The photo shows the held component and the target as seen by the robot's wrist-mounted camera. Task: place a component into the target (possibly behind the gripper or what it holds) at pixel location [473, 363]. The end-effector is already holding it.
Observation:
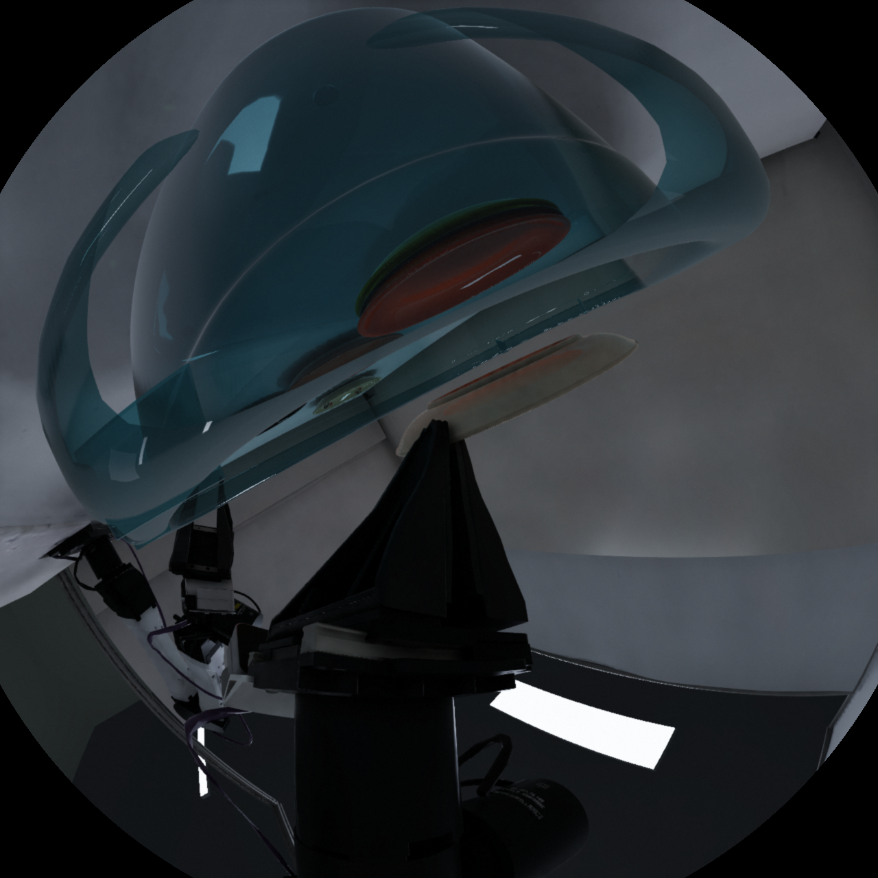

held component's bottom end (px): x=502, y=367
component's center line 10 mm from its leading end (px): x=510, y=383
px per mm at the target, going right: 1.7
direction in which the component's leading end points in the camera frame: [-0.44, -0.89, -0.12]
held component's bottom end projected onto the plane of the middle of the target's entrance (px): x=494, y=352
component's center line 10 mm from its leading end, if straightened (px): x=510, y=383
